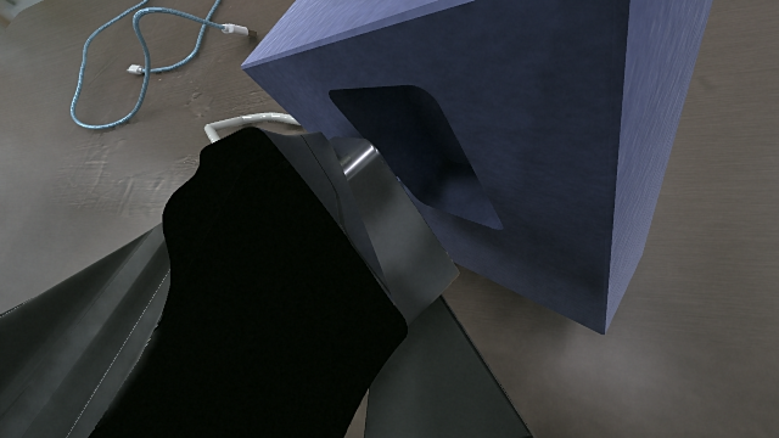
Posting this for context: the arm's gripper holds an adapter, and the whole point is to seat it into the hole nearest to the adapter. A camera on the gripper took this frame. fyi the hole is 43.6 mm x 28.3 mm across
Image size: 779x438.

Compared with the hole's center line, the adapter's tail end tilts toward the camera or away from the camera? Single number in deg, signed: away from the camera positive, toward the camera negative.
-1

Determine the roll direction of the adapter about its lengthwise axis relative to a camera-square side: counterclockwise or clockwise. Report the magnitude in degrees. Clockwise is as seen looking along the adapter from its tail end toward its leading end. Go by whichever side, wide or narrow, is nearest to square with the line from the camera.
Clockwise, 29 degrees

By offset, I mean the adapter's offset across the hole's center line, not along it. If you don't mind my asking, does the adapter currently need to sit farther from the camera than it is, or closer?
closer

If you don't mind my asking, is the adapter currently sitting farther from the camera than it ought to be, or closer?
farther

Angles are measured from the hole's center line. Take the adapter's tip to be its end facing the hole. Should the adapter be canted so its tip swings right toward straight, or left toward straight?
Left

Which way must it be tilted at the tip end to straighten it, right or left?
left

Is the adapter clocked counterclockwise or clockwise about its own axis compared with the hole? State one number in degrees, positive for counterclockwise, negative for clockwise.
13

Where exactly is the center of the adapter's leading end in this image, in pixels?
(397, 204)

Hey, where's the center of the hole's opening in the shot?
(422, 168)

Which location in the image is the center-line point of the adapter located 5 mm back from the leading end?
(383, 217)

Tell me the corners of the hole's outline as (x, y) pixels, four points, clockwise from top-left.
(322, 90), (428, 83), (506, 233), (420, 203)

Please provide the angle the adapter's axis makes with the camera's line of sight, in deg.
77 degrees

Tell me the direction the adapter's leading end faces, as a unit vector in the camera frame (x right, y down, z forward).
[0.72, -0.67, 0.17]

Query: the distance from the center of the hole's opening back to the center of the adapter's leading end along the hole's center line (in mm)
7.4 mm

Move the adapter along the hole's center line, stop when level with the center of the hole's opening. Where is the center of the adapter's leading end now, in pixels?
(412, 181)

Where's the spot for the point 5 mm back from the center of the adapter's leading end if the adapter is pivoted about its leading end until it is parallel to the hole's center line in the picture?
(387, 220)
